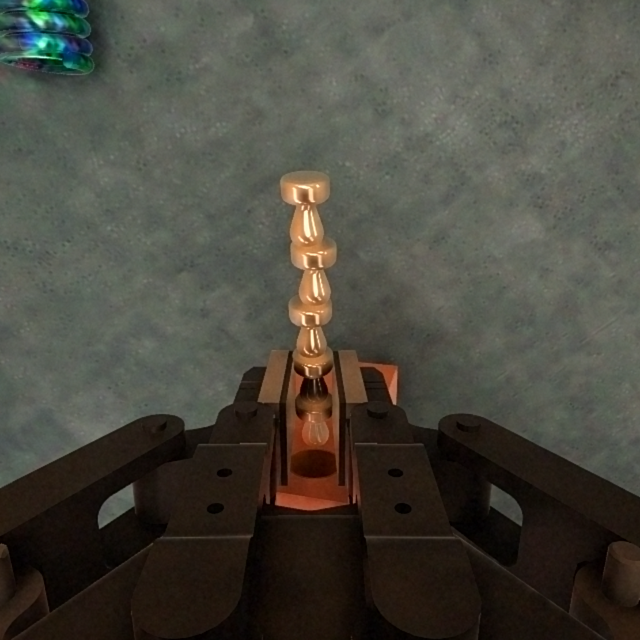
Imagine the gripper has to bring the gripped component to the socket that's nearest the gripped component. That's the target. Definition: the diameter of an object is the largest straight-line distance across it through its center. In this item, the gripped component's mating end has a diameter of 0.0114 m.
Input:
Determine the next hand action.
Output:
Swing the gripped component's back end 14.2° away from the camera, pivoting on its leading end. Shift the gripped component 4 mm toward the camera. Then push it straight in.
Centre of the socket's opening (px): x=314, y=463
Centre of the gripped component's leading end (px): x=315, y=440
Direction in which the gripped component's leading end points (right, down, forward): [0.02, 0.85, 0.52]
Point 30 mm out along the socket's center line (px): x=314, y=372
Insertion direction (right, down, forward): [0.00, 0.95, 0.30]
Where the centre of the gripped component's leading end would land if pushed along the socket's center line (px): x=315, y=456
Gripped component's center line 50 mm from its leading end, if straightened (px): x=314, y=282
